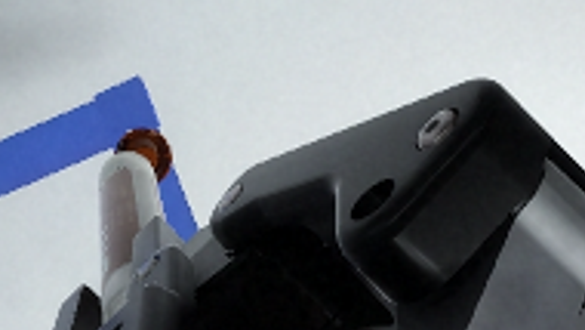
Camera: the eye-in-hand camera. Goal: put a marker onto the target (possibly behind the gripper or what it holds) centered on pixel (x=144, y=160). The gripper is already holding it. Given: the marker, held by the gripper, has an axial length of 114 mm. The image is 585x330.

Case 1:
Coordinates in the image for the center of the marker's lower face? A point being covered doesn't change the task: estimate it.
x=126, y=179
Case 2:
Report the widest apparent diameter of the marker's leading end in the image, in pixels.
57 px
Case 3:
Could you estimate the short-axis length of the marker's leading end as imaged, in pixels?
55 px
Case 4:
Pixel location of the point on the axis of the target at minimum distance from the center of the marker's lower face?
x=145, y=162
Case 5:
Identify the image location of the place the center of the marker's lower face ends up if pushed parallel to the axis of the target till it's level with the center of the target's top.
x=126, y=176
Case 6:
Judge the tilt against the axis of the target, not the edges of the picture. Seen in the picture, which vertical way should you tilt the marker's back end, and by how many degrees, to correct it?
Up, 8°
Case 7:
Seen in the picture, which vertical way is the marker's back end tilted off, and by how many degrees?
Down, 8°
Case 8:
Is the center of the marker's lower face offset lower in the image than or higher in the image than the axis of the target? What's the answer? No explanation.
lower
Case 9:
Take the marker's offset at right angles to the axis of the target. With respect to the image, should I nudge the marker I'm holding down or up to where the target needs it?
up
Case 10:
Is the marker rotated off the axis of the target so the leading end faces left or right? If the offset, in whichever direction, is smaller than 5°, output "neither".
neither
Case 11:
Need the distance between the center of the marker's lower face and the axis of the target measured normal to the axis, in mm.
7.7 mm
